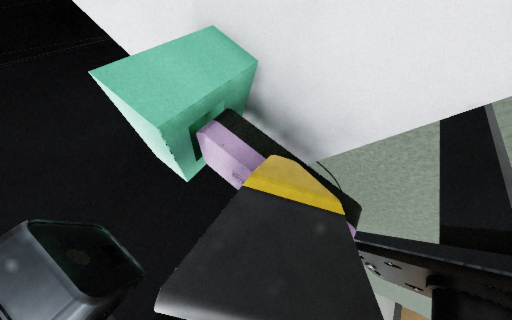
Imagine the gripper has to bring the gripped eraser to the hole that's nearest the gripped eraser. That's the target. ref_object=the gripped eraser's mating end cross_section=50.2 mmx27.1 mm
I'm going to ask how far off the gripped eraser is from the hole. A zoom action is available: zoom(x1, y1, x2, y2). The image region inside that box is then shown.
zoom(130, 70, 280, 220)
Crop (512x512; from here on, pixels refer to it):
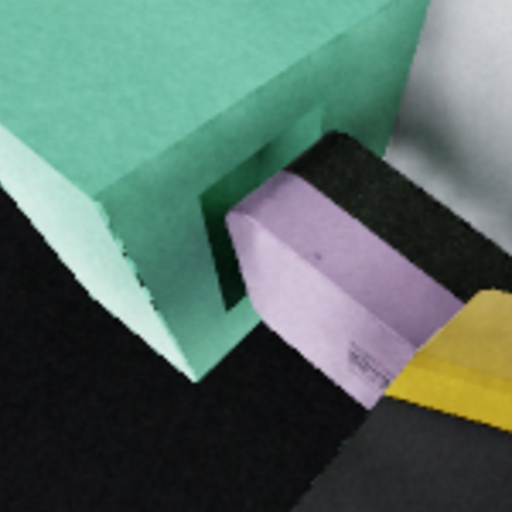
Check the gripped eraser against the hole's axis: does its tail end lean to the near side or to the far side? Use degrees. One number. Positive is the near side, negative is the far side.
6
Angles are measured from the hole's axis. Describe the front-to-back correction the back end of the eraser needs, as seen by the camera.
Leaning away from the camera
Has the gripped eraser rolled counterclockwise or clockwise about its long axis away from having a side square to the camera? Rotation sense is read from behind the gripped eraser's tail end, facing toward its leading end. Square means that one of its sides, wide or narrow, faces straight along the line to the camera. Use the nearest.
clockwise
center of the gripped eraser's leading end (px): (280,224)
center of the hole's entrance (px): (268,223)
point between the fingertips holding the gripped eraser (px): (468,358)
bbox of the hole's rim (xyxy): [197, 100, 324, 313]
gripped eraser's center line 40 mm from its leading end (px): (418,333)
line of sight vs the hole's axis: 69 degrees
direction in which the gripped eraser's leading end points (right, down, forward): [-0.78, -0.61, 0.14]
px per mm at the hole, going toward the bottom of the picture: 4.4
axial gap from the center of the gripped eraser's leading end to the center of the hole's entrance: 2.4 mm
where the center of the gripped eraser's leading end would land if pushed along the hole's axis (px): (272,217)
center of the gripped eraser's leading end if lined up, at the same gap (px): (276,229)
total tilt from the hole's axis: 6 degrees
